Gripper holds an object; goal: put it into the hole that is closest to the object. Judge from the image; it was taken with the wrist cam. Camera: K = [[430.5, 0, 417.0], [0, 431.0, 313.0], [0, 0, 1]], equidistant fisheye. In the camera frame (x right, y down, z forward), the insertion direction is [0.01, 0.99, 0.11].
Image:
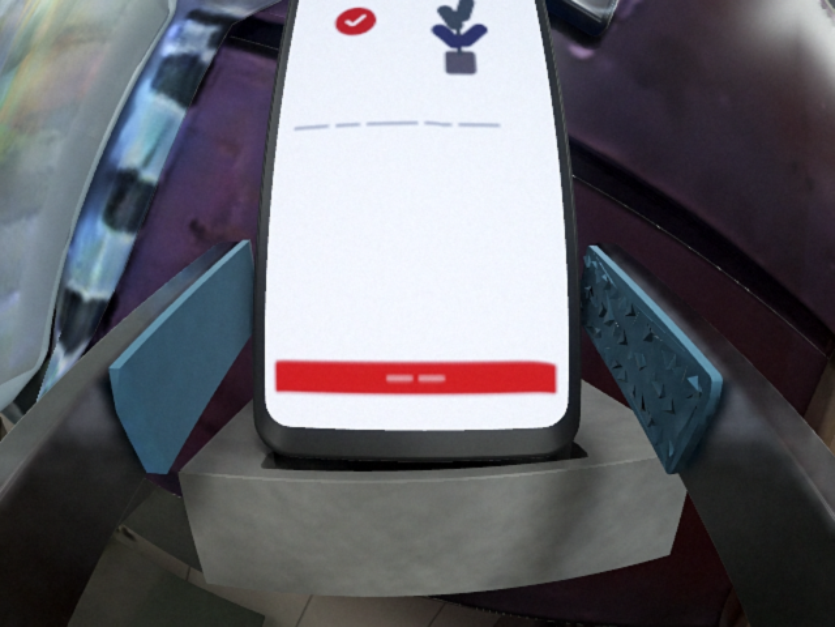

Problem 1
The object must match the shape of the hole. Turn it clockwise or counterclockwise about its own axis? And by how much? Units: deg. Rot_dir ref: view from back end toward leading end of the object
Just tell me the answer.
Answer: 4° counterclockwise
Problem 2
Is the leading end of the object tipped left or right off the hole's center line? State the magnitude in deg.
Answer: 0°
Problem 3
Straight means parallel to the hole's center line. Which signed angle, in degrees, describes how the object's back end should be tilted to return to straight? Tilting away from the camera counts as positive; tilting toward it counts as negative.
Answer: -10°
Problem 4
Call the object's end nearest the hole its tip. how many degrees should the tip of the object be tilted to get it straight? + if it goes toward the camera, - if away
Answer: -10°
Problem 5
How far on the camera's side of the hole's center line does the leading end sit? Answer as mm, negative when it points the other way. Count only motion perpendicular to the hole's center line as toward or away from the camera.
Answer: +2
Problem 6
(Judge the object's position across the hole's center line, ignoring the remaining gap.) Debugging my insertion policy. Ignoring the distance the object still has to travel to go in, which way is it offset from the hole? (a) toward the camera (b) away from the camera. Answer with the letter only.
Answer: a
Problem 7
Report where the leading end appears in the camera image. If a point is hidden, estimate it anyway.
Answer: [416, 458]
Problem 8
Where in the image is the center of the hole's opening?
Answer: [427, 459]
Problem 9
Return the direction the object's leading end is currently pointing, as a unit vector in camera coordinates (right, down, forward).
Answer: [0.00, 1.00, -0.06]
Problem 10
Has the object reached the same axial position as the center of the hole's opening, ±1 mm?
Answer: Yes
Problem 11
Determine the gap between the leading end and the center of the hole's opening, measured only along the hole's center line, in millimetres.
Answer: 1
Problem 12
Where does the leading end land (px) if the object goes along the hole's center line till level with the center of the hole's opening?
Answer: [416, 462]
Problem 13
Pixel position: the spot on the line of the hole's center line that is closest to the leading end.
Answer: [427, 455]
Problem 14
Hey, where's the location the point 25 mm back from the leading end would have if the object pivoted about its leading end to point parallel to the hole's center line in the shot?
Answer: [415, 350]
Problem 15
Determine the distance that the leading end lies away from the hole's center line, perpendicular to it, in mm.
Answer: 3
